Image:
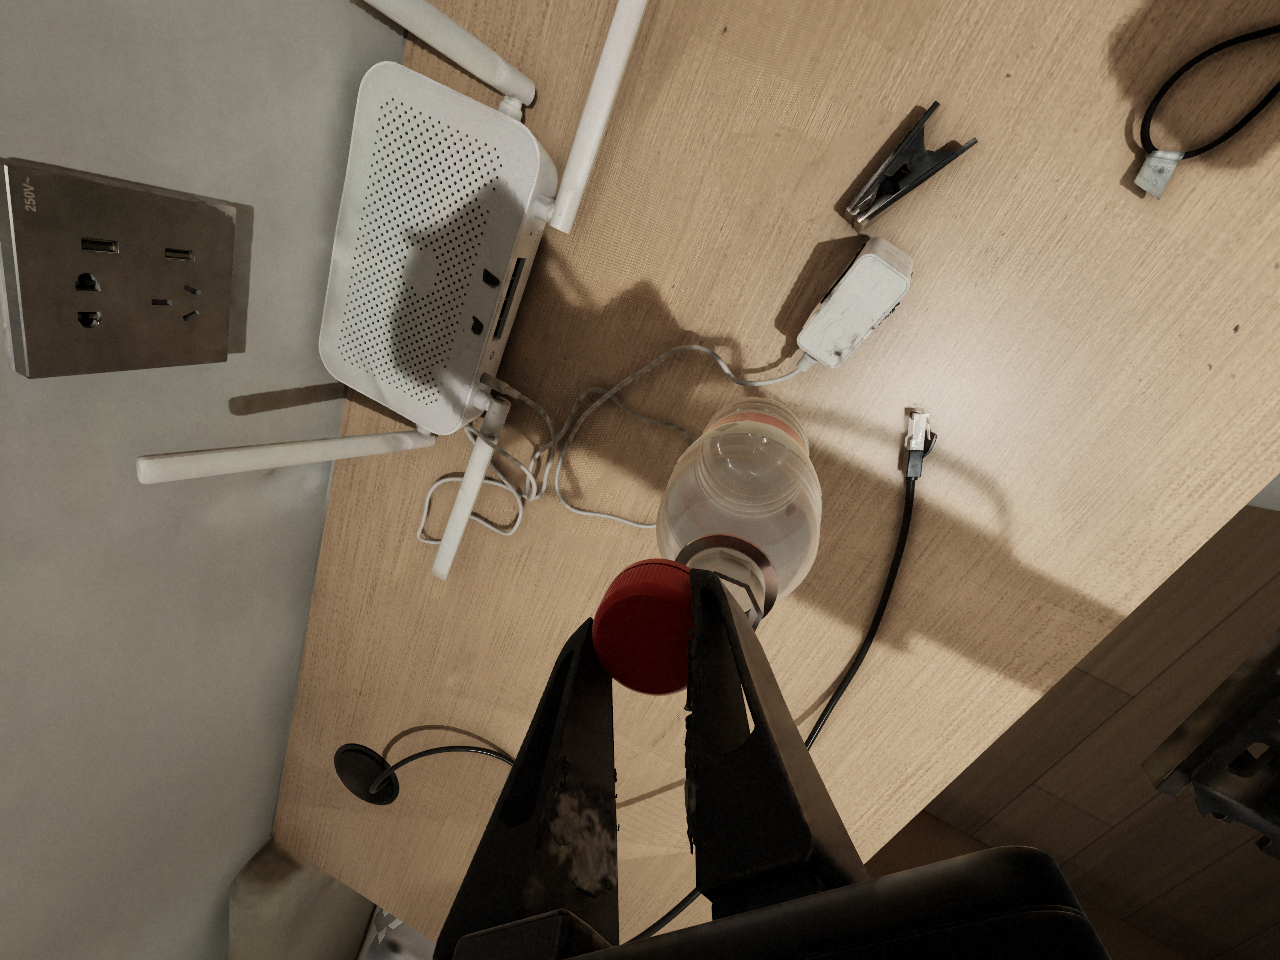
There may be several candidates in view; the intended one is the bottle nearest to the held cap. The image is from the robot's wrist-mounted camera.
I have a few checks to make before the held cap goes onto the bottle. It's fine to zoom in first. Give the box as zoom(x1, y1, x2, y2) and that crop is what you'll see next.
zoom(480, 450, 800, 770)
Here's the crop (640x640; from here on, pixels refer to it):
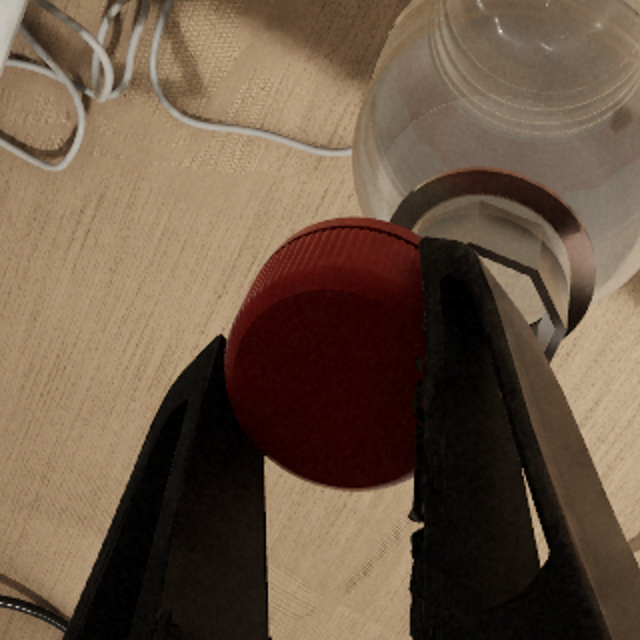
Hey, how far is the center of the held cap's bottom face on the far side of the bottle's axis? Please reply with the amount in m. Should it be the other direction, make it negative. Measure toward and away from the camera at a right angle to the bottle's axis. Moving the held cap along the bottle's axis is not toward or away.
-0.0008
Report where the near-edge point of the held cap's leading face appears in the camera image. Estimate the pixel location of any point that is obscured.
(392, 222)
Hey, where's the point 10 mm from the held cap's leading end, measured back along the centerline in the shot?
(348, 361)
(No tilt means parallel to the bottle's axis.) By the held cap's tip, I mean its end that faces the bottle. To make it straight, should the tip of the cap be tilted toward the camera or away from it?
The tip should be tilted 6° toward the camera.
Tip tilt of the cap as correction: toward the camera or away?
As correction, the tip should be tilted 6° toward the camera.
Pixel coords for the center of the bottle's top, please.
(473, 323)
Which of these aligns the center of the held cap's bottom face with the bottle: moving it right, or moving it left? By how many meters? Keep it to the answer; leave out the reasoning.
0.0145 m right
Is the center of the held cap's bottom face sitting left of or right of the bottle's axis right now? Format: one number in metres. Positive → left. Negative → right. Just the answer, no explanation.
0.0145
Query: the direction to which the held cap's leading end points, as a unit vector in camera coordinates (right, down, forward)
[0.21, -0.22, 0.95]
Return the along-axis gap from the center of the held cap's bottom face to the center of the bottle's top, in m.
0.0102
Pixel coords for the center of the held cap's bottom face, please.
(362, 323)
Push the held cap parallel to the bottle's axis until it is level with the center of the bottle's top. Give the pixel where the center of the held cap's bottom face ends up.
(378, 284)
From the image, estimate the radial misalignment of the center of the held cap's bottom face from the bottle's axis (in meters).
0.0145
